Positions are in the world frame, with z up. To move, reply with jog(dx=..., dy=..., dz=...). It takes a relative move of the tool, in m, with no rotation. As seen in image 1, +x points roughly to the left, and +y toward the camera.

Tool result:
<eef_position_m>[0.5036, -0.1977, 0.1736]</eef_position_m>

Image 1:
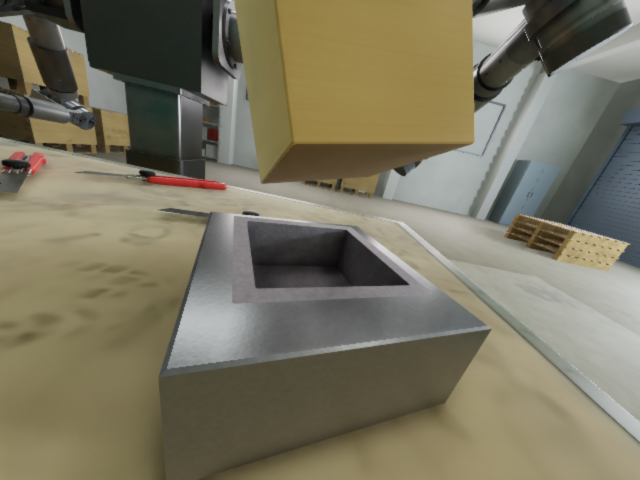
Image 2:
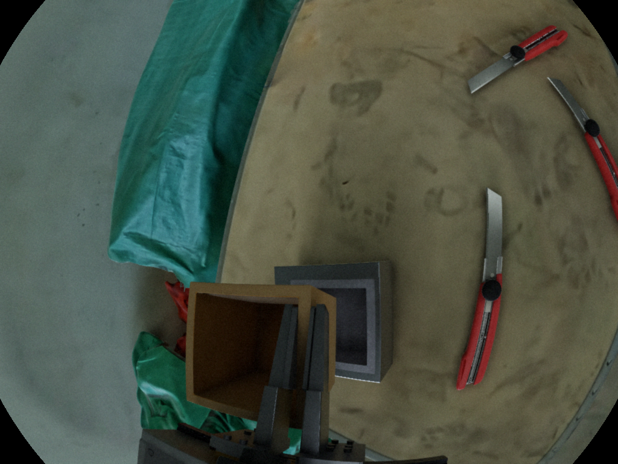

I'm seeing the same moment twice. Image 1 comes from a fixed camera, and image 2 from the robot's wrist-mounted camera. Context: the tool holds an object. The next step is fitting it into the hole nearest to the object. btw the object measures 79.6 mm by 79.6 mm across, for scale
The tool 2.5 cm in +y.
jog(dx=0.0000, dy=0.0250, dz=0.0000)
